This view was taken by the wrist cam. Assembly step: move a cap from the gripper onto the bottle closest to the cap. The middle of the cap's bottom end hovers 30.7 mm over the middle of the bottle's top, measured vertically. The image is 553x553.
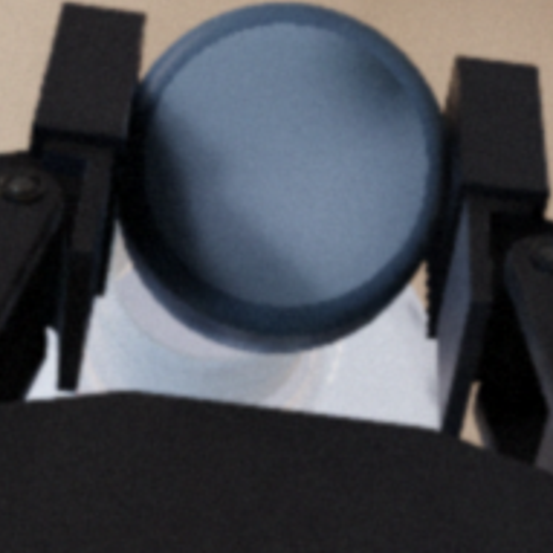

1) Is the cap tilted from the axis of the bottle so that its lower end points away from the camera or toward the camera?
Away
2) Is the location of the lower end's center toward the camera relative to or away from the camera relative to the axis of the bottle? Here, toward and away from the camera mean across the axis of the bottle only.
Toward
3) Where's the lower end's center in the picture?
[276, 192]
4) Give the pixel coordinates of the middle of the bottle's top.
[215, 261]
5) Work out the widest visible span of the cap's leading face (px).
318
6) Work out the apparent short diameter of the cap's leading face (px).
315
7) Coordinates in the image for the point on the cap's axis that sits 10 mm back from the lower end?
[281, 176]
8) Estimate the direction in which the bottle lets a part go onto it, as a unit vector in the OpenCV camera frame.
[-0.15, 0.56, 0.81]
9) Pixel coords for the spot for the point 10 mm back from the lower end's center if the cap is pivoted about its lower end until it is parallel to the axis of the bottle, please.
[288, 143]
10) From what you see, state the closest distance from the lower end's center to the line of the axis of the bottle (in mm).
7.6
